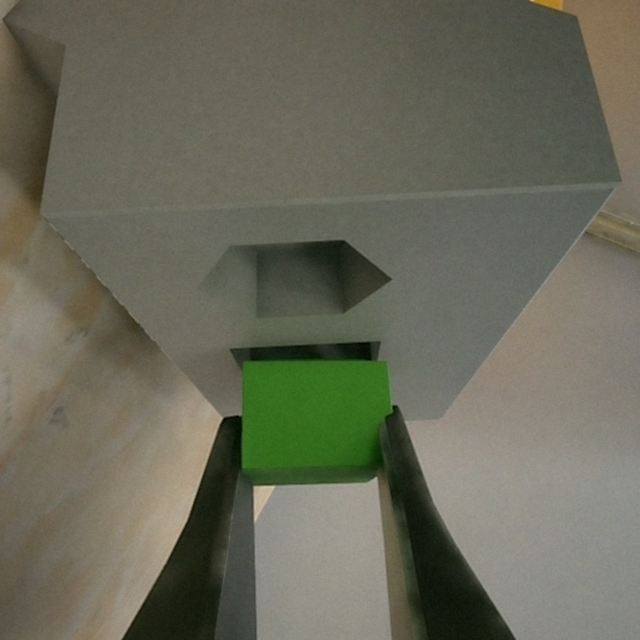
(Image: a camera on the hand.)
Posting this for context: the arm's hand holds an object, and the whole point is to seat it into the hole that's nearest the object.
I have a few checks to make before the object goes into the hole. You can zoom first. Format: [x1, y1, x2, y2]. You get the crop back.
[190, 230, 490, 530]
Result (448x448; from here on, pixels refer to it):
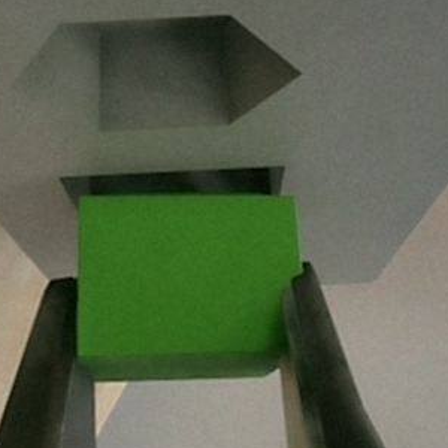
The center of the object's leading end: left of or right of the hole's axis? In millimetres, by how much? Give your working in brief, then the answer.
Leading end at (177, 217), hole at (177, 204)
Gap along the axis ≈ 2.6 mm
Pushed straight in, it lands at (176, 201)
Its miss has a component of 0.4 px left
Scale that way ≈ 6.12 px/mm
Offset = 0.4 / 6.12 = 0.1 mm
Final answer: Left, 0.1 mm
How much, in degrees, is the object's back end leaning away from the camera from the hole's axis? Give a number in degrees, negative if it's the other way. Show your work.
If it were straight, the object would be seen about 74° from end-on
It's seen about 73° from end-on
Its back end leans 74 - 73 = 1° toward the camera, so its leading end points away from the camera
Final answer: -1
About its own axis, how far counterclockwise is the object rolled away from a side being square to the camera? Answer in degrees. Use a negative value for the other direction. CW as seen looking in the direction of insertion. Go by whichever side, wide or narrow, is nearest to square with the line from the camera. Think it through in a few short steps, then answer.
Across its leading end, its midline runs from (95, 217) to (257, 216)
Square to the camera, that would run from (95, 220) to (258, 213)
So it's rolled about 6° clockwise
Final answer: -6
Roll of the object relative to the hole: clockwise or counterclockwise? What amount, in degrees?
Clockwise, 9°
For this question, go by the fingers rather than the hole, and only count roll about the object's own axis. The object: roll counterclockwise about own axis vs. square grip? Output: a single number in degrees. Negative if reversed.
-9
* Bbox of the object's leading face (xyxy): [94, 190, 273, 239]
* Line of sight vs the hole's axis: 73°
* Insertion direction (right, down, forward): [-0.04, -0.93, 0.37]
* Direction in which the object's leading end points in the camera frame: [-0.04, -0.93, 0.38]
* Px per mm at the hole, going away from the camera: 1.8
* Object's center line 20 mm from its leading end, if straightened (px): (181, 343)
